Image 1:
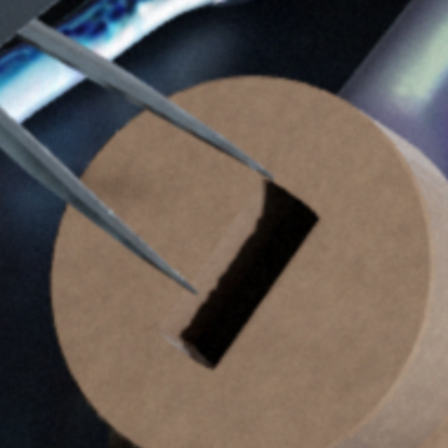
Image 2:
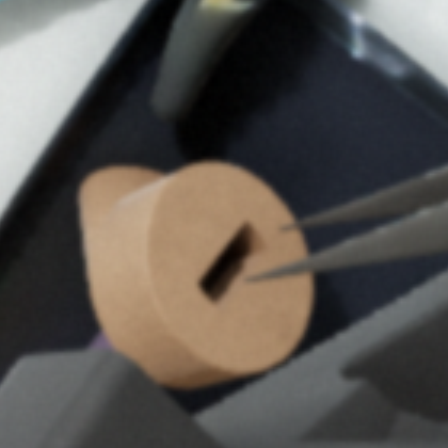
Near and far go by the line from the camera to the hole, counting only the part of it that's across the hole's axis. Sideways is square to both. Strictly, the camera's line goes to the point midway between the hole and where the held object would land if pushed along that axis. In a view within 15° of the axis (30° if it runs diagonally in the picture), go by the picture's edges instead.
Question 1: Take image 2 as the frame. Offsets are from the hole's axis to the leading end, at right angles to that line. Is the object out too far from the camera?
No
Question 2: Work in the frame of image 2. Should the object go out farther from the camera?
Yes
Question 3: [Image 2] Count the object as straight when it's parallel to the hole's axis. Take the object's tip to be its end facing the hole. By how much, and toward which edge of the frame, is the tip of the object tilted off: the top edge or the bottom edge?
4° toward the top edge
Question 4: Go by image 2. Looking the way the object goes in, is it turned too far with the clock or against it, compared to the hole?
Against it
